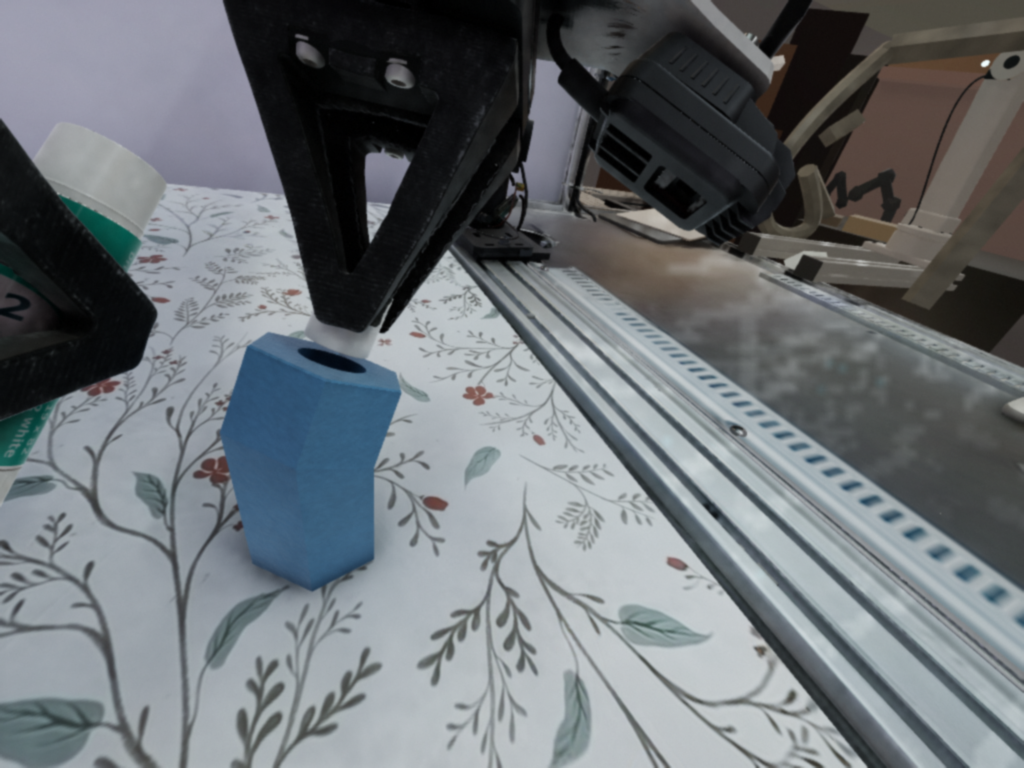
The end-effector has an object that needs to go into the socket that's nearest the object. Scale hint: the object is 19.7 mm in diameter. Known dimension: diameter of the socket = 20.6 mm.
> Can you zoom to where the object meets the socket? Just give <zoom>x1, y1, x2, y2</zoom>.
<zoom>260, 260, 400, 400</zoom>
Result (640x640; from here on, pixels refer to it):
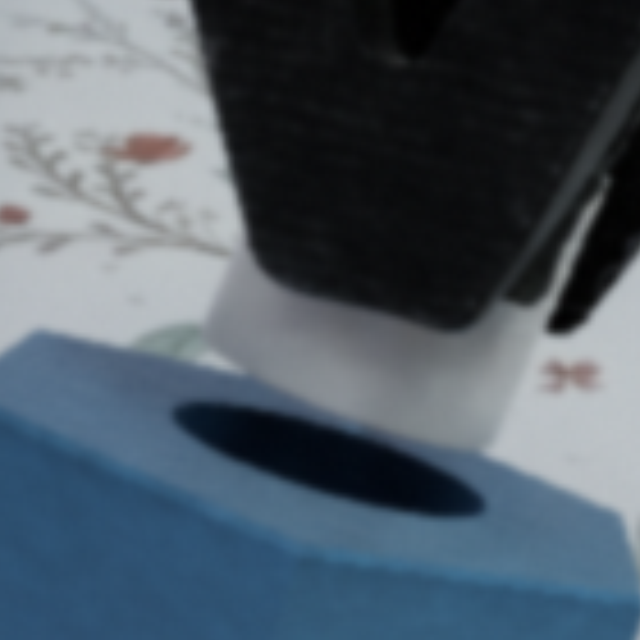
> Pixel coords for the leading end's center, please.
(351, 389)
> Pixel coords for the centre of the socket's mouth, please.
(334, 459)
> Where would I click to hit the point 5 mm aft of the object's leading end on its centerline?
(380, 321)
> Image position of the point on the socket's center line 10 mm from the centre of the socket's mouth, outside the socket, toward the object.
(381, 321)
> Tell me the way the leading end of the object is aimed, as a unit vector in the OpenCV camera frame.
[-0.43, 0.90, 0.12]
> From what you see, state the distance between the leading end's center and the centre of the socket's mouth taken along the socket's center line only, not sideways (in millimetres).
4.9
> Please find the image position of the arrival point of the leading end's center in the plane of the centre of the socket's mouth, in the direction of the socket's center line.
(328, 457)
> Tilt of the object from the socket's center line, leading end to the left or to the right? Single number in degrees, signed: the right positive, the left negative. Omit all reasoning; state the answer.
-3
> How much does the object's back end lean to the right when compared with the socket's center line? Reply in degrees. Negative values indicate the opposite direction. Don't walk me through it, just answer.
3
